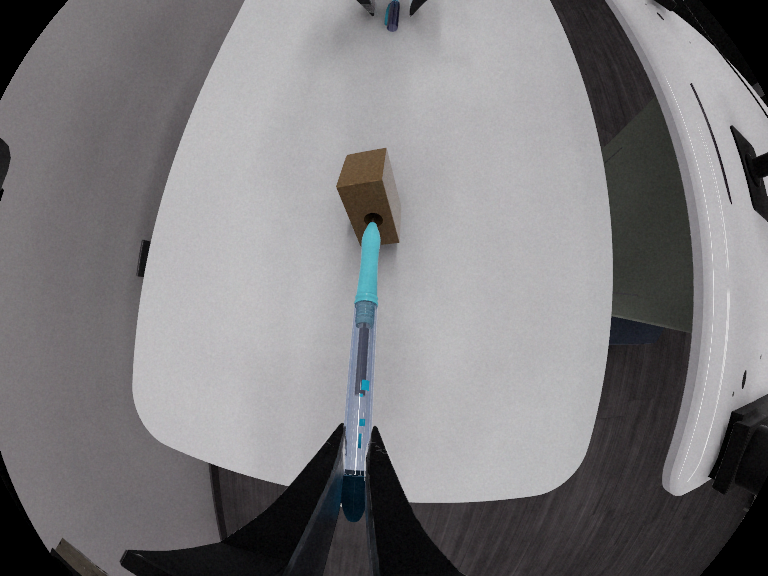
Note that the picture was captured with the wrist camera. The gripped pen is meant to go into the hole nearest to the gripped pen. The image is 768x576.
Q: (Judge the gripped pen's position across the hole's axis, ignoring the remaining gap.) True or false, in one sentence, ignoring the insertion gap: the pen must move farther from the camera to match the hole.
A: True, it must move farther from the camera.
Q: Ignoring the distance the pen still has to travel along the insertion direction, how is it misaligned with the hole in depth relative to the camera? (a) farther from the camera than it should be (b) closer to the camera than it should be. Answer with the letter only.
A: b
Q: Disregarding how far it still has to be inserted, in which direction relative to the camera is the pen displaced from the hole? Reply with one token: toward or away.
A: toward
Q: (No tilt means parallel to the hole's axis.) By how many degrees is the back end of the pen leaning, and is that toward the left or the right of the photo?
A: 2.3°, toward the right.
